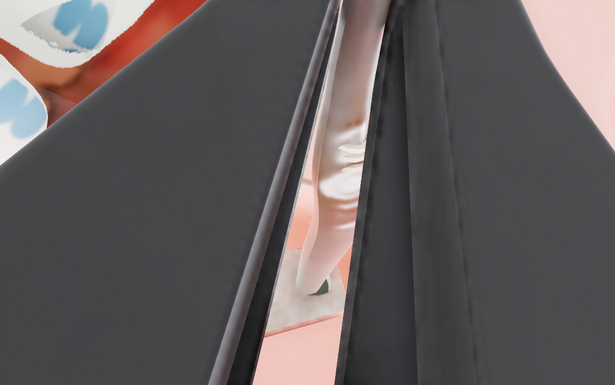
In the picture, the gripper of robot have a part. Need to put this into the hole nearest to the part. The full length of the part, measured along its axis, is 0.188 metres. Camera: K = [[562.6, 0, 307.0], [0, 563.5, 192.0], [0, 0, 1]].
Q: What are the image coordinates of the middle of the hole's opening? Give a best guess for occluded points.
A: (316, 282)
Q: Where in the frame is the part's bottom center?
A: (307, 284)
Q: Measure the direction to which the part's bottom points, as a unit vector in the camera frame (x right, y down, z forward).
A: [-0.07, 0.36, 0.93]
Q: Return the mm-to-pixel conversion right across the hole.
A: 2.8
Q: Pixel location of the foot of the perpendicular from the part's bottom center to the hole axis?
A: (316, 280)
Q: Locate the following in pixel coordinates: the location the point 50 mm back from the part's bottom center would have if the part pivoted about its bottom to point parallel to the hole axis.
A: (315, 258)
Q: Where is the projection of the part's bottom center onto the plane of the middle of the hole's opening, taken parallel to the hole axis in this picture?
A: (307, 286)
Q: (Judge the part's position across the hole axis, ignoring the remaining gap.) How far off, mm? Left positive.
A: 3.2 mm
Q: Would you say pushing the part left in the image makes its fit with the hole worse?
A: Yes
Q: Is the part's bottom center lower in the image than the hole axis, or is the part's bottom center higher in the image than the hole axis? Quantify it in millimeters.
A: Lower, 1.4 mm
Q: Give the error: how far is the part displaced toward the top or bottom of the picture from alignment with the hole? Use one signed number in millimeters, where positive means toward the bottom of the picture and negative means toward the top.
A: +1.4 mm
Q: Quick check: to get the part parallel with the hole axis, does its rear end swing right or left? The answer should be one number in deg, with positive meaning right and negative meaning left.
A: -1
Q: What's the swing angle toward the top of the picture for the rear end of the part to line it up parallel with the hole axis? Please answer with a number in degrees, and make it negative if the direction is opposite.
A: -4
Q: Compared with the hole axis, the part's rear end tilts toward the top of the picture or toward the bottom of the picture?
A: Up
